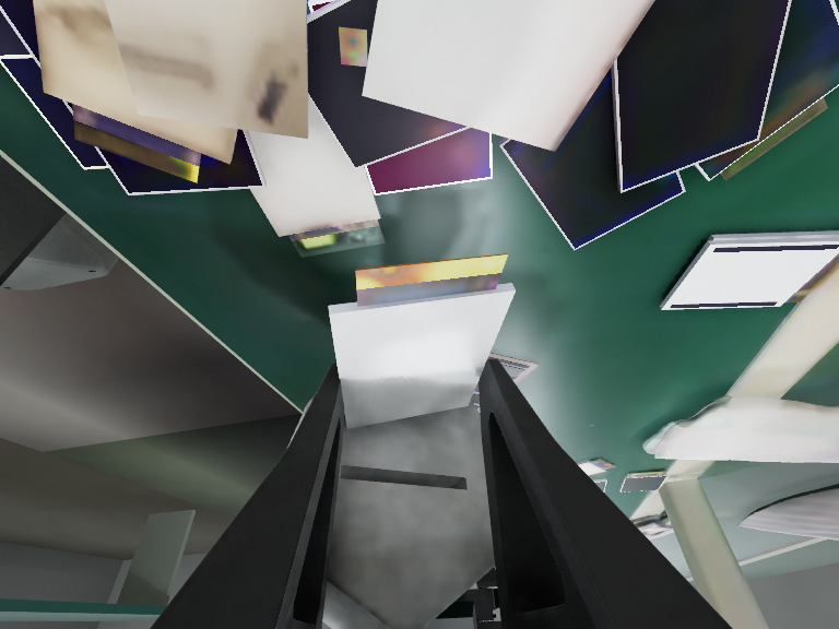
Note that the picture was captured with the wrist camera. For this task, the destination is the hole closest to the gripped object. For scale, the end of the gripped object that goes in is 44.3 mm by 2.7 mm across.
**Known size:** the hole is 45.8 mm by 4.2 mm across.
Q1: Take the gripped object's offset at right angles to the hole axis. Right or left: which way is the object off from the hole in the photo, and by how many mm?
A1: Left, 2.6 mm
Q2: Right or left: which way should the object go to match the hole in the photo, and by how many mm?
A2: Right, 2.6 mm
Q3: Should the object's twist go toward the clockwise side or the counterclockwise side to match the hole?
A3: clockwise
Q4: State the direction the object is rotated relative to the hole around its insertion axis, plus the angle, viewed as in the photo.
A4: counterclockwise, 12°
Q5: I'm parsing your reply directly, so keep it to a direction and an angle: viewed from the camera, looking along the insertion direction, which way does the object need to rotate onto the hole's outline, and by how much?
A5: clockwise 12°
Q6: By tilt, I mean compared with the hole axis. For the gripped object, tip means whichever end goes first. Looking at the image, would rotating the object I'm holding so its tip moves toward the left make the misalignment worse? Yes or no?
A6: No
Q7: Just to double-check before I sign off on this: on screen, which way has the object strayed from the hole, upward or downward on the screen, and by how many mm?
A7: Upward, 19.8 mm
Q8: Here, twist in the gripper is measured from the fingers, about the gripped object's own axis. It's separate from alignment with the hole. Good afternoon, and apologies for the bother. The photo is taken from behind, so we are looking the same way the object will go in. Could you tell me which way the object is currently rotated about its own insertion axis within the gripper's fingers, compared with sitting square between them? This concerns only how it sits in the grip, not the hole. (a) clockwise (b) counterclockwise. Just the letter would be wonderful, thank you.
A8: b
